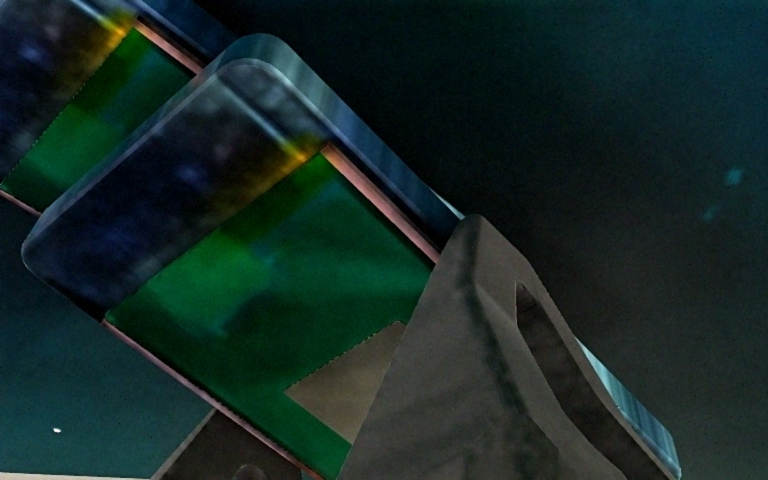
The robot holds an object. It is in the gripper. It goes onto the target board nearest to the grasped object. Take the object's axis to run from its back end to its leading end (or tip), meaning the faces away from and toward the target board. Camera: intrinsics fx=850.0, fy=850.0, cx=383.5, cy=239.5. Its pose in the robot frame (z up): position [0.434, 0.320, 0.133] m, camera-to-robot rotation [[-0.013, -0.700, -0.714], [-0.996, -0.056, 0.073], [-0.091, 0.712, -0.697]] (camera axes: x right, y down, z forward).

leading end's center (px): (381, 329)
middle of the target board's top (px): (256, 244)
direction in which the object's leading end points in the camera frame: [0.06, -0.61, 0.79]
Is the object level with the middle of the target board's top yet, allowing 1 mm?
no
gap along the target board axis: 15 mm
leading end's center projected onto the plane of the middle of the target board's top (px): (388, 268)
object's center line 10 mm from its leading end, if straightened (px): (376, 375)
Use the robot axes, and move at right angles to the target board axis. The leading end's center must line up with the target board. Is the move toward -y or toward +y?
+y
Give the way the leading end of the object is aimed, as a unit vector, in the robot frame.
[-0.14, 0.03, -0.99]
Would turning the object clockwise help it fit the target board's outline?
No.
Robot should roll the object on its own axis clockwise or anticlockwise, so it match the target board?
anticlockwise
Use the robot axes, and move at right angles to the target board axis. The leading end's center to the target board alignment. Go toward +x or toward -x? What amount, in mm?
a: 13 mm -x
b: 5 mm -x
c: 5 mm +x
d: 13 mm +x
c
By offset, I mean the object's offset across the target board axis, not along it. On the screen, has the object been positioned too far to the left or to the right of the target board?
It has been positioned too far to the right.
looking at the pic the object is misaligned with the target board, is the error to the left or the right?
to the right
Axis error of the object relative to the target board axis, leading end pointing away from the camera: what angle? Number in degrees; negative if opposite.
+8
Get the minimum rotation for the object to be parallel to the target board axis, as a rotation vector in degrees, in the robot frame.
[-2, -8, 0]
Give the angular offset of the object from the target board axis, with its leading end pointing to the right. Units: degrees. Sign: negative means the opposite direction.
0
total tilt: 8 degrees
